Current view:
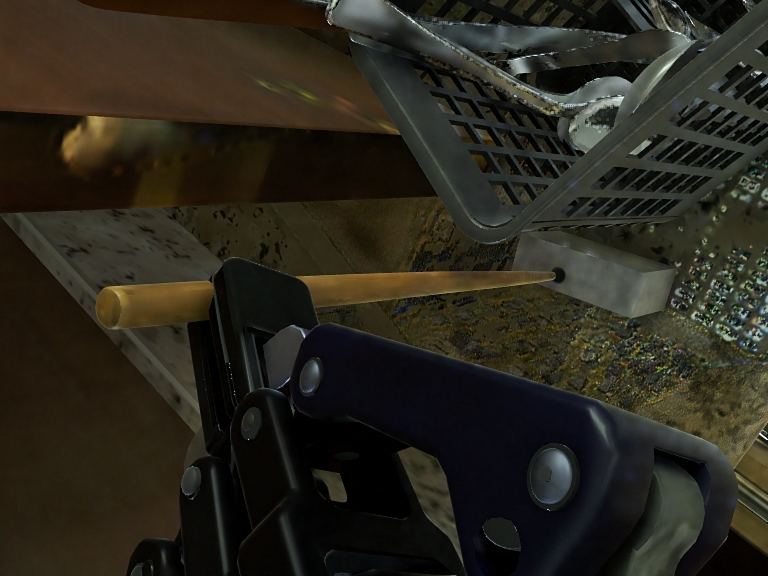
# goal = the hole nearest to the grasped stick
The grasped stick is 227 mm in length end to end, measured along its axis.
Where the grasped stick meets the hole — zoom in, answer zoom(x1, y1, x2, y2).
zoom(480, 220, 580, 320)
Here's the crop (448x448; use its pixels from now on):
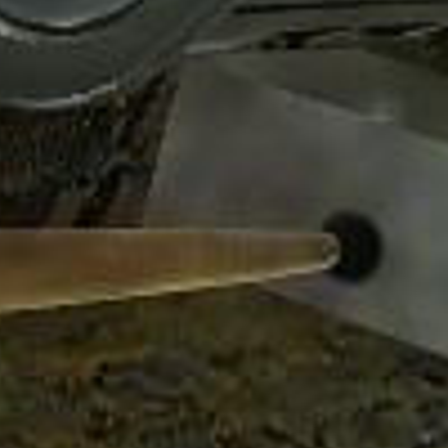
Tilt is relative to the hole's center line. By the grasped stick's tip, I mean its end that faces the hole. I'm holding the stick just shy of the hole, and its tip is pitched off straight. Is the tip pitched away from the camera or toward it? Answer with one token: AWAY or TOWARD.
AWAY
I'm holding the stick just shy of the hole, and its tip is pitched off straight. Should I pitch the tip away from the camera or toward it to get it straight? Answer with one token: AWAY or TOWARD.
TOWARD
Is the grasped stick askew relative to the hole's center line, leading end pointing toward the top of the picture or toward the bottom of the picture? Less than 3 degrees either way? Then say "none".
none
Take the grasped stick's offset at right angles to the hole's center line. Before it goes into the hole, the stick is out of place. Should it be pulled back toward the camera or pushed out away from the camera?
Pulled back
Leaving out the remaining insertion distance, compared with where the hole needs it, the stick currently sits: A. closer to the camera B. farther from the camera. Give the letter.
B
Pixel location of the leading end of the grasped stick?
(324, 249)
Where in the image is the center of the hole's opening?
(350, 248)
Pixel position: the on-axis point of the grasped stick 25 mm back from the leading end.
(224, 257)
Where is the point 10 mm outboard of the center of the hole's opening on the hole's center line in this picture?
(302, 254)
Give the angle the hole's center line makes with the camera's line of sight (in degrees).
26
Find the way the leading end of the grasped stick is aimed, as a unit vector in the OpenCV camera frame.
[0.53, -0.04, 0.84]
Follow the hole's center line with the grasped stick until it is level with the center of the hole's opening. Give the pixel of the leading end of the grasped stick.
(330, 249)
